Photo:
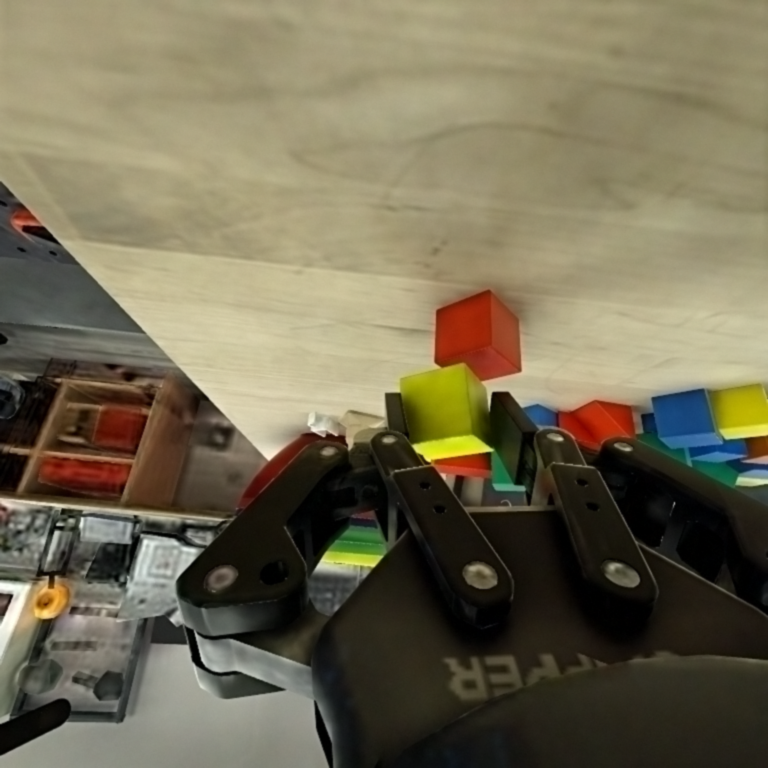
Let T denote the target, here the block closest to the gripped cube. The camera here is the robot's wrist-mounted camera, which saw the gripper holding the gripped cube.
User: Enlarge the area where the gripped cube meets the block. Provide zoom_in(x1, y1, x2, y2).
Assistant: zoom_in(330, 250, 580, 500)
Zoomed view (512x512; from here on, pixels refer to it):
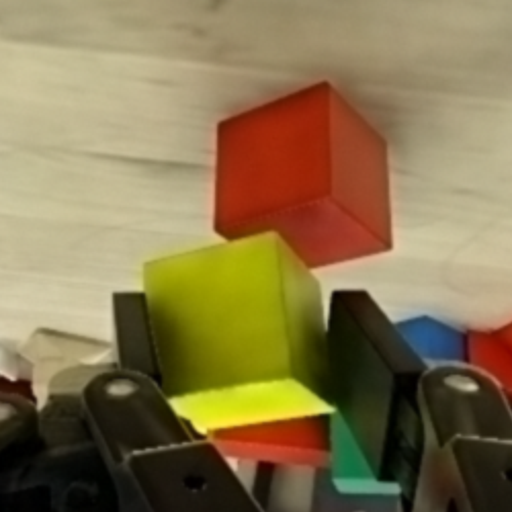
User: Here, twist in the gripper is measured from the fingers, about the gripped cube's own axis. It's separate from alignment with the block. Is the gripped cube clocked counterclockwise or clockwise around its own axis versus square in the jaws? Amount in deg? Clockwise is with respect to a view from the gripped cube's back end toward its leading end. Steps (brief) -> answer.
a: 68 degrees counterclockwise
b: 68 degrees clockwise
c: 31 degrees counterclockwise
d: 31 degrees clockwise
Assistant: Across its leading end, its midline runs from (172, 285) to (299, 256)
Square in the fingers, that would run from (166, 272) to (300, 270)
So it's rolled about 31° counterclockwise
Answer: c
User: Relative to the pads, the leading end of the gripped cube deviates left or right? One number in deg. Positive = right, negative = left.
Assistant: 0
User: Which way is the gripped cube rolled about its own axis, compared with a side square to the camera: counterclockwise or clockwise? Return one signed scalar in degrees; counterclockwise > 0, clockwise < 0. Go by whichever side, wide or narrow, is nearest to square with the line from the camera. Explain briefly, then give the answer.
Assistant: Across its leading end, its midline runs from (172, 285) to (299, 256)
Square to the camera, that would run from (166, 277) to (302, 265)
So it's rolled about 20° counterclockwise
Answer: +20
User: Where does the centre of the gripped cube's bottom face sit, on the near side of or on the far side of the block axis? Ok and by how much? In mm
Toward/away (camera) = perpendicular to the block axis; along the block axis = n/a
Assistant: near side, 10.8 mm
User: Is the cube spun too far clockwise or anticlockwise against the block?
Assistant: clockwise
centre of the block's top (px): (303, 242)
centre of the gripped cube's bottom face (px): (233, 271)
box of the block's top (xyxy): [210, 197, 395, 277]
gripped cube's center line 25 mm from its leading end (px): (244, 386)
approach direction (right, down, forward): [0.08, -0.92, 0.39]
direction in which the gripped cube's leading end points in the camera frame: [-0.02, -0.92, 0.40]
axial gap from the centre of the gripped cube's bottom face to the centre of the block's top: 12.1 mm
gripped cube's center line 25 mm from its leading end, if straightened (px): (230, 386)
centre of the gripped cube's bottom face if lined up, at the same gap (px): (303, 291)
